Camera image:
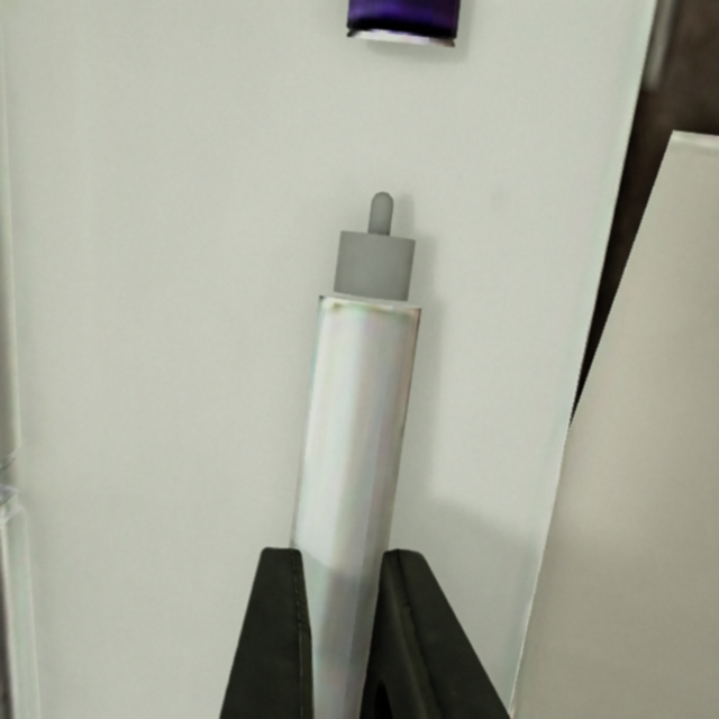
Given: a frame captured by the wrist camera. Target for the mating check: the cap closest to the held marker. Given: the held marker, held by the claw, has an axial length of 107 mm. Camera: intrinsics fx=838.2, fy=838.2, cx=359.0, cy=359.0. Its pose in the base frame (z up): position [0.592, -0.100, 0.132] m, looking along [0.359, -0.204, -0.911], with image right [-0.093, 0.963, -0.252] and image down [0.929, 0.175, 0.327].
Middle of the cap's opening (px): (400, 42)
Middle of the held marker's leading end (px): (384, 191)
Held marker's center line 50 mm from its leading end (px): (333, 584)
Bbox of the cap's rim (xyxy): [355, 37, 445, 46]
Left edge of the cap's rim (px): (354, 37)
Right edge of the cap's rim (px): (446, 46)
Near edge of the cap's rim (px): (400, 42)
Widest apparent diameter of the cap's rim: 91 px
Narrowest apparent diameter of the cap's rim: 1 px
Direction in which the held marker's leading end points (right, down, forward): [0.13, -0.99, -0.11]
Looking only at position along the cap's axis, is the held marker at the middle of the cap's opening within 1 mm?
No
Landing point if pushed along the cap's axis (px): (399, 42)
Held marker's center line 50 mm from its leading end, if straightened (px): (347, 541)
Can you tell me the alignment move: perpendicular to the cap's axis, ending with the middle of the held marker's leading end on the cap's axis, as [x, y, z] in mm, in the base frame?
[0.0, -0.4, -2.4]
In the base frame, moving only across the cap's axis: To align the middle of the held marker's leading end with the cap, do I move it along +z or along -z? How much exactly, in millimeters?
-z, 2.4 mm
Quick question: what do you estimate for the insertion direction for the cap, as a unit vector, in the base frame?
[-1.00, 0.00, 0.00]
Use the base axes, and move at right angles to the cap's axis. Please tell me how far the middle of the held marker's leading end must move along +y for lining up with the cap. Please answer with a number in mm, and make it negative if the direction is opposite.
-0.4
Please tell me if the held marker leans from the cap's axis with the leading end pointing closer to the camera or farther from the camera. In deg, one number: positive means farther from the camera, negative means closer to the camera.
15
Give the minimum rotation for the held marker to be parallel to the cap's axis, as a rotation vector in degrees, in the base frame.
[0, 15, -2]
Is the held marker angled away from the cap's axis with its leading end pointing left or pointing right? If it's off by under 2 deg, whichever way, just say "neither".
neither
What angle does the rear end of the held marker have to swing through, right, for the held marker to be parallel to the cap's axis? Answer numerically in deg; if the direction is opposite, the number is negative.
1
